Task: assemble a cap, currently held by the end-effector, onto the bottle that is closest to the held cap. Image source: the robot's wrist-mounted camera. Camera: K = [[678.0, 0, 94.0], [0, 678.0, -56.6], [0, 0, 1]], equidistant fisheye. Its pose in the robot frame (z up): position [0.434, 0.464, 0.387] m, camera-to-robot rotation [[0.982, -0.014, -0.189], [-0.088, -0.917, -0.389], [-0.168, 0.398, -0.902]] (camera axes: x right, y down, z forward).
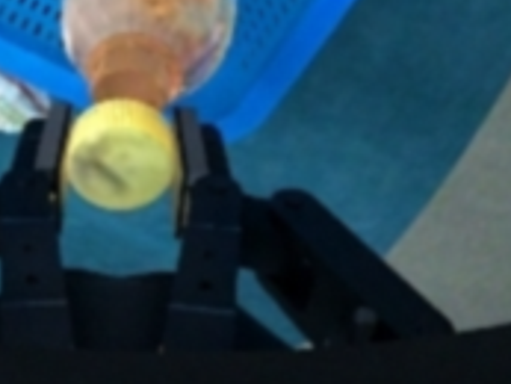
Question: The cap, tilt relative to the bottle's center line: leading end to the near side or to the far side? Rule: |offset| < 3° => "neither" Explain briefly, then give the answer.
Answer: Leading end at (121, 143)
10 mm back along its center line: (121, 162)
If it were straight, that would be at (116, 166)
The difference has a component of 3.8 px to the near side
At about 2.57 px/mm, that's 3.8 / 2.57 = 1.5 mm
Its back end leans asin(1.5 / 10) = 9° that way, so its leading end points to the far side
So: far side
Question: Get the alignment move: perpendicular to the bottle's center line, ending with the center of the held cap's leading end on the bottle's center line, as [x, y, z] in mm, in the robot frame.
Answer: [0.2, 4.5, 0.0]
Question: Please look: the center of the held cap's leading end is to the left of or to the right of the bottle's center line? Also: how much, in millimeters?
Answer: 0.8 mm right
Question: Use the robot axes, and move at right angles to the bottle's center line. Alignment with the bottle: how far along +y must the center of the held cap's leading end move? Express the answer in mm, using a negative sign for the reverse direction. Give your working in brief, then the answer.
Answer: Move right ≈ -0.8 mm, along [0.97, -0.23, 0.00]
Move to the far side ≈ -4.5 mm, along [-0.23, -0.97, 0.00]
y: -0.8 × -0.23 + -4.5 × -0.97 = 4.5 mm
So: 4.5
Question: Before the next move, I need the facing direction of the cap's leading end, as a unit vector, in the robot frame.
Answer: [-0.13, -0.12, -0.98]
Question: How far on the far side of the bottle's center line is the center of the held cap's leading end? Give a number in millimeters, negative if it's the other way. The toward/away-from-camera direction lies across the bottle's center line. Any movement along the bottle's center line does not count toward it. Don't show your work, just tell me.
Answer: 4.5
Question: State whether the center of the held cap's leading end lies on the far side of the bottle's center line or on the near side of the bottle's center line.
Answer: far side
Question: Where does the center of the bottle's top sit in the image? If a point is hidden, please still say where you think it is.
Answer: (128, 97)
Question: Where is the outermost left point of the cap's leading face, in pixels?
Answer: (70, 135)
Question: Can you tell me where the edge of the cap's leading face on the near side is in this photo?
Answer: (130, 99)
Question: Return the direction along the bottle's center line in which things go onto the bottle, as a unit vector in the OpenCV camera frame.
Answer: [0.17, -0.40, 0.90]
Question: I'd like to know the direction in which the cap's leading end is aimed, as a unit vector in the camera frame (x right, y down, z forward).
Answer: [0.04, -0.28, 0.96]
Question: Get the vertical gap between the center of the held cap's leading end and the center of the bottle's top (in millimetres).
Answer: 16.8
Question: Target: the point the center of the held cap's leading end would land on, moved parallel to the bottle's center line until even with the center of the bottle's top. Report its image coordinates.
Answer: (128, 109)
